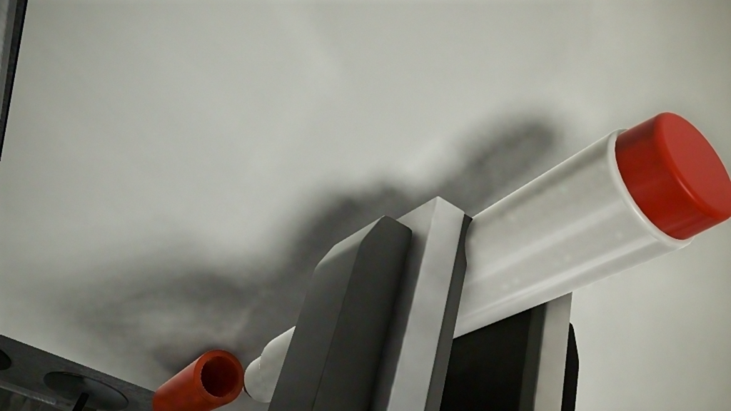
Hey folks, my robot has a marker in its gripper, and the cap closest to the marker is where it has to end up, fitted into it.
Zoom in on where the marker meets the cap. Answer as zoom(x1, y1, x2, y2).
zoom(160, 251, 320, 411)
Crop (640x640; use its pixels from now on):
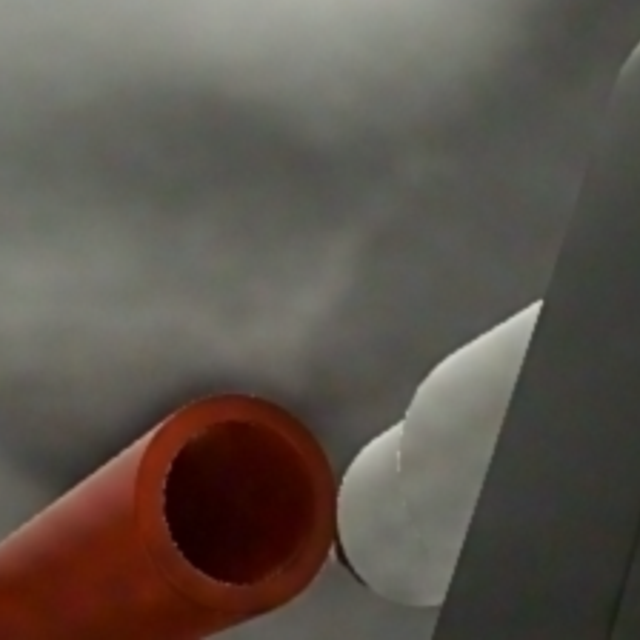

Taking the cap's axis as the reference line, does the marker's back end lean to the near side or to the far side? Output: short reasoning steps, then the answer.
Leading end at (343, 553)
20 mm back along its center line: (470, 489)
If it were straight, that would be at (502, 475)
The difference has a component of 33.3 px to the near side
At about 14.12 px/mm, that's 33.3 / 14.12 = 2.4 mm
Its back end leans asin(2.4 / 20) = 7° that way, so its leading end points to the far side
So: Near side

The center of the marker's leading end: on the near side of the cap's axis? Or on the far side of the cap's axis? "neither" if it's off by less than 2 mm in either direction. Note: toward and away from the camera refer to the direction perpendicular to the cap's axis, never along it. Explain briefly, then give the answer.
Leading end at (343, 553), cap at (242, 500)
Gap along the axis ≈ 19.4 mm
Pushed straight in, it lands at (213, 617)
Its miss has a component of 74.2 px to the near side
Scale that way ≈ 12.84 px/mm
Offset = 74.2 / 12.84 = 5.8 mm
So: Near side

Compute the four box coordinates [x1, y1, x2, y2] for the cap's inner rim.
[166, 420, 315, 583]

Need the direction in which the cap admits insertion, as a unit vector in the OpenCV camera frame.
[-0.62, 0.45, 0.64]

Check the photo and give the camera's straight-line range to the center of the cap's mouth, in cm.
18.1 cm

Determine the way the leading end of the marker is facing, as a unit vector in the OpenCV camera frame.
[-0.54, 0.43, 0.73]

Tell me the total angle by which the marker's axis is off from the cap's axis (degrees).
7

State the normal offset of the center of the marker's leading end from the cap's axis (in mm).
8.7
